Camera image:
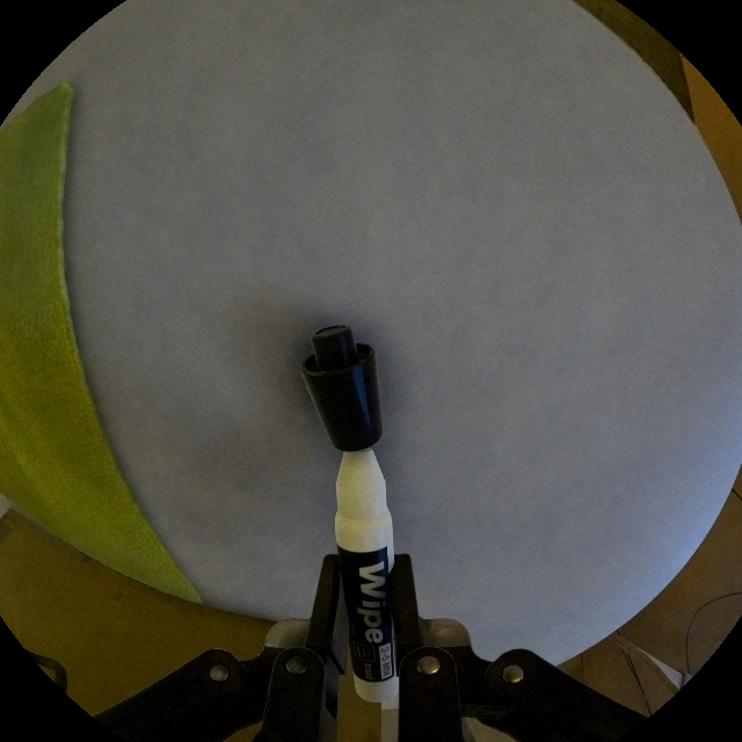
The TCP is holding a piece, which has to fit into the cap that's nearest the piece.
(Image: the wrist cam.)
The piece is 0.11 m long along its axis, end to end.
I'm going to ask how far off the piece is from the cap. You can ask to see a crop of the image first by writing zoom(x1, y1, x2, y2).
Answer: zoom(230, 340, 480, 590)
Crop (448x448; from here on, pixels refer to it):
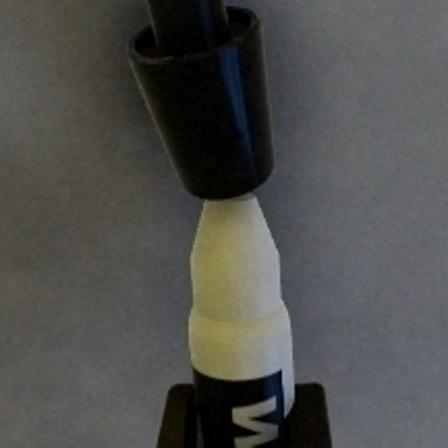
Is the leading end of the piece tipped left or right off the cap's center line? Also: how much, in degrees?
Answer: 11° right
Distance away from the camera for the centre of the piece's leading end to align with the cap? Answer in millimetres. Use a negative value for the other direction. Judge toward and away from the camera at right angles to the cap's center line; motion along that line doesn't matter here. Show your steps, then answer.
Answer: Leading end at (230, 197), cap at (227, 168)
Gap along the axis ≈ 5.1 mm
Pushed straight in, it lands at (223, 172)
Its miss has a component of 2.3 px closer to the camera
Scale that way ≈ 3.59 px/mm
Offset = 2.3 / 3.59 = 0.6 mm
=> 0.6
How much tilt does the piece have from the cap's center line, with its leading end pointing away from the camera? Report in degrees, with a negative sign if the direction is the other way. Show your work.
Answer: Leading end at (230, 197)
30 mm back along its center line: (241, 363)
If it were straight, that would be at (262, 314)
The difference has a component of 53.3 px closer to the camera
At about 4.15 px/mm, that's 53.3 / 4.15 = 12.8 mm
Its back end leans asin(12.8 / 30) = 25° that way, so its leading end points farther from the camera
=> 25
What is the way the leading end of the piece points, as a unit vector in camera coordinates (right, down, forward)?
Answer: [-0.06, -1.00, 0.06]
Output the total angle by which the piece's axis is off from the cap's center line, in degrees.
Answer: 28
